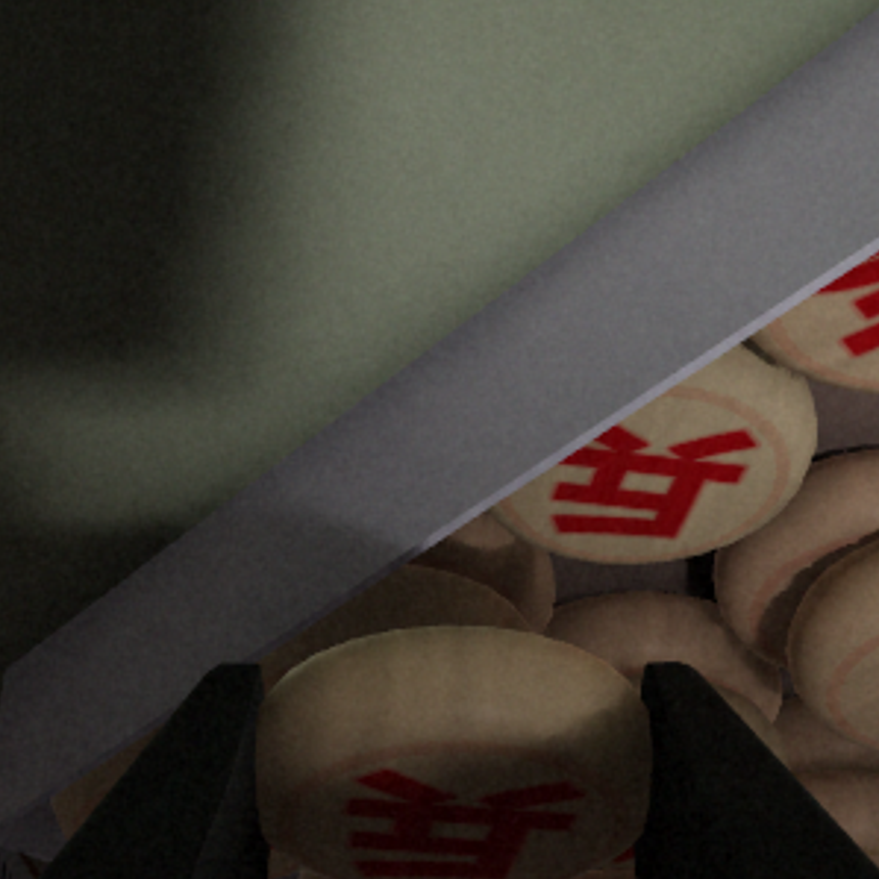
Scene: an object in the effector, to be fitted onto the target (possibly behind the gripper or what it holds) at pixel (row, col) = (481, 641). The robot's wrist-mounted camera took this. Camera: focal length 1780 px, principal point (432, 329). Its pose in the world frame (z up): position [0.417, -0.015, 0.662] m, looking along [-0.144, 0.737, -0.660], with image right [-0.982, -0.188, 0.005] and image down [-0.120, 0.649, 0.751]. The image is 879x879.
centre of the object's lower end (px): (451, 712)
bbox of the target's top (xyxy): [476, 374, 810, 573]
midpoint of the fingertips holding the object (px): (451, 737)
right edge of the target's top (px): (811, 472)
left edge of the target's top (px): (473, 490)
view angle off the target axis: 54 deg
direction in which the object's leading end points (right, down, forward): [-0.01, -0.75, 0.66]
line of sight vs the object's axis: 61 deg
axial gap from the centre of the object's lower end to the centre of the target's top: 21.0 mm
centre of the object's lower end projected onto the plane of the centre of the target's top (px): (448, 455)
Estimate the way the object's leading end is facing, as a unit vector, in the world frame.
[0.00, 0.00, -1.00]
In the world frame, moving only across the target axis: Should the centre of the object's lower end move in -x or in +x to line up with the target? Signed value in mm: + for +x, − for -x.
-14.8
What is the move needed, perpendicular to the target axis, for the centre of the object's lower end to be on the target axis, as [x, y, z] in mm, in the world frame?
[-14.8, 0.5, 0.0]
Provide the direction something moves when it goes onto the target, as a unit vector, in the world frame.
[0.00, 0.00, -1.00]
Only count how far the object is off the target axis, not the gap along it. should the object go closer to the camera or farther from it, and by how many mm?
farther from the camera, 4.4 mm
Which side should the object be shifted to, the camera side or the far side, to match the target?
The far side, 4.4 mm.
